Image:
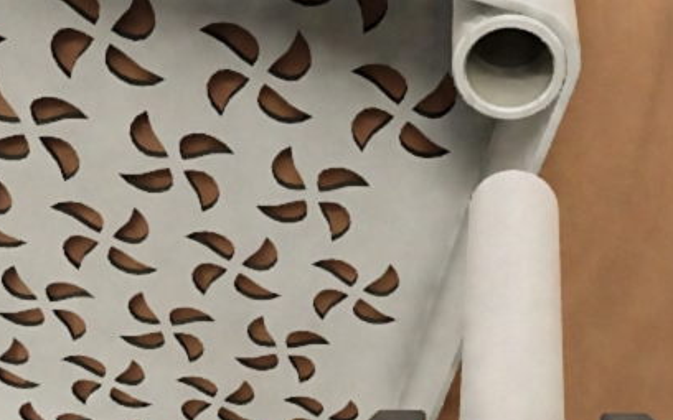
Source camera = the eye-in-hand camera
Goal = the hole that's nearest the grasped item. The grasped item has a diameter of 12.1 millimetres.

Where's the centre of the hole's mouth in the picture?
(509, 71)
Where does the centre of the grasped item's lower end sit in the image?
(513, 210)
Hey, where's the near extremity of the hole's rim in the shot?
(508, 29)
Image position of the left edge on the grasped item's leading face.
(469, 210)
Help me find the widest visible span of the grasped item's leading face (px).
89
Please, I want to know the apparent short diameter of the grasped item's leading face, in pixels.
79
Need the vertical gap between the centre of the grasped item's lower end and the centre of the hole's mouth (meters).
0.0204
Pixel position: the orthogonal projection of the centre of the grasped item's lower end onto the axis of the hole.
(511, 175)
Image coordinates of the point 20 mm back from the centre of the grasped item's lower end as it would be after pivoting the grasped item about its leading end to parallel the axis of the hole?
(515, 323)
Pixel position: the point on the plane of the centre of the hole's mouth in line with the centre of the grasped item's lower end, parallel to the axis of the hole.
(511, 107)
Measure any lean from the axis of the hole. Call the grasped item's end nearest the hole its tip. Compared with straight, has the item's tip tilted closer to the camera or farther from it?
Farther from the camera.
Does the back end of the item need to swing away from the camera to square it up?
Yes
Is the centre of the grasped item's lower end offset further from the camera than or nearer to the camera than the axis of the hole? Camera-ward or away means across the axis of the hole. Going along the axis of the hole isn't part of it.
further
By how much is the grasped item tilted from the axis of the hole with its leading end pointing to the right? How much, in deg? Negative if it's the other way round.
1.0
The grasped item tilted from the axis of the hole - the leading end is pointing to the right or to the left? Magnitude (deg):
1.0° right
